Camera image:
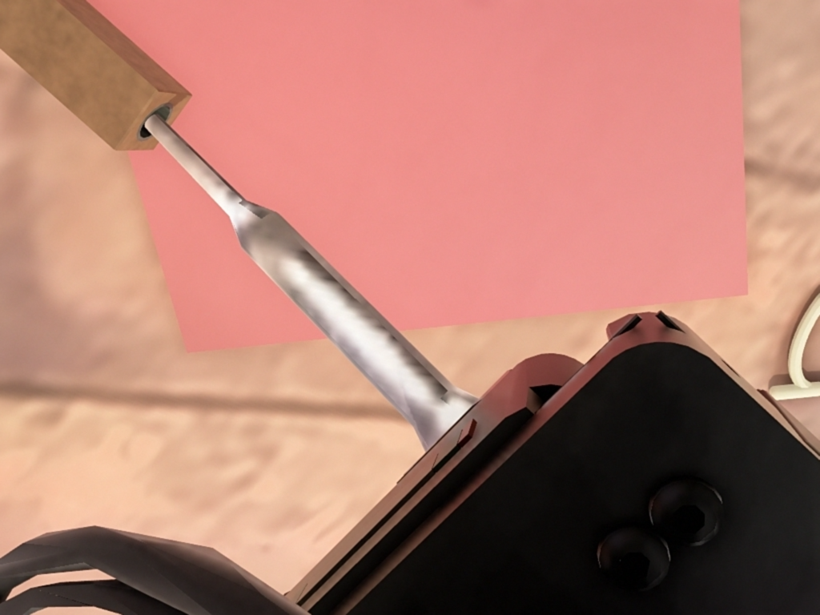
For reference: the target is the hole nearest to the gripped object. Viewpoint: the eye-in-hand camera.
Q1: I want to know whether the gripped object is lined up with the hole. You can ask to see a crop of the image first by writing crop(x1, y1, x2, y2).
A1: crop(100, 60, 260, 220)
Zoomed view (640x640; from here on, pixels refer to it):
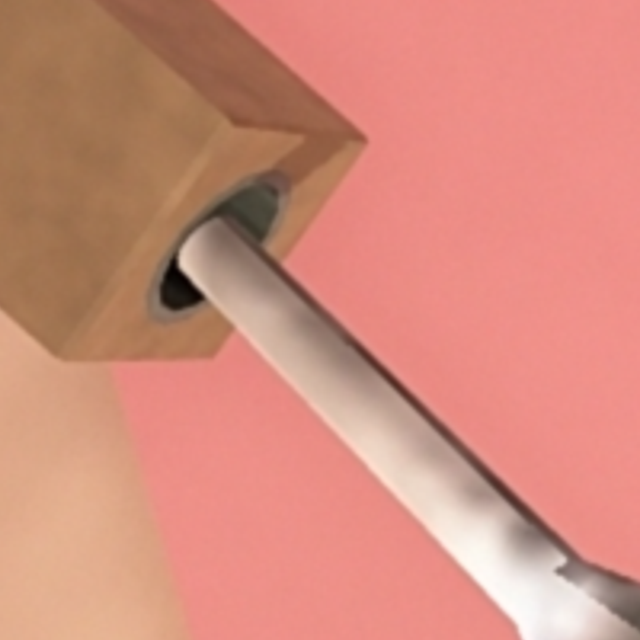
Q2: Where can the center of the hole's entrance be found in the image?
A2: (219, 247)
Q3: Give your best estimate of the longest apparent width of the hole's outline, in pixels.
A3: 162 px
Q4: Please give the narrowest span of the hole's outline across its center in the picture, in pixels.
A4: 63 px
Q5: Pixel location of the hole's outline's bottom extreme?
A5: (163, 309)
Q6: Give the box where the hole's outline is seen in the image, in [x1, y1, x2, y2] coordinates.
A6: [159, 182, 278, 312]
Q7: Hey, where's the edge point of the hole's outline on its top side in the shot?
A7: (275, 186)
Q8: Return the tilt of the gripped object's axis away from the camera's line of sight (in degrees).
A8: 61.9°
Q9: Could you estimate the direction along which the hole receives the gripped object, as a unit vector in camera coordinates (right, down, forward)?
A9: [-0.75, -0.66, 0.01]
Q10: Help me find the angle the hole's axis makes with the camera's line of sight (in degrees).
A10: 69.0°
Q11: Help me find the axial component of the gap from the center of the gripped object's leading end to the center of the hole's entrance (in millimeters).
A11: 0.4 mm
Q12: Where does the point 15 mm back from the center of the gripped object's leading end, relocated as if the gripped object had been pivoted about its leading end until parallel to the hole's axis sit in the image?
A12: (411, 424)
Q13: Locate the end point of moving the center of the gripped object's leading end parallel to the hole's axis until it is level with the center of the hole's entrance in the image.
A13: (202, 239)
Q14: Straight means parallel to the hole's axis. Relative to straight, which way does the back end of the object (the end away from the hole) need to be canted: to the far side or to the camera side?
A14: Far side
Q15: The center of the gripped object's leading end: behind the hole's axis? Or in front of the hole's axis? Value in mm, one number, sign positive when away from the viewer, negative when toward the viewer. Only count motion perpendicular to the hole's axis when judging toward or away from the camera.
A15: -2.6
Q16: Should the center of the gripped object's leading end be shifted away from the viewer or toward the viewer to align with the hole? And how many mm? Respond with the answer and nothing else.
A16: Away, 2.6 mm
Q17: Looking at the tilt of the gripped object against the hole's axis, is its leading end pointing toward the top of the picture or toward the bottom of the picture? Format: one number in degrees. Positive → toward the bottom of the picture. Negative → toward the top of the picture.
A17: -3.6
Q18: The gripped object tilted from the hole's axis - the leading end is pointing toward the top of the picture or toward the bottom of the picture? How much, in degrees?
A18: Up, 3.6°
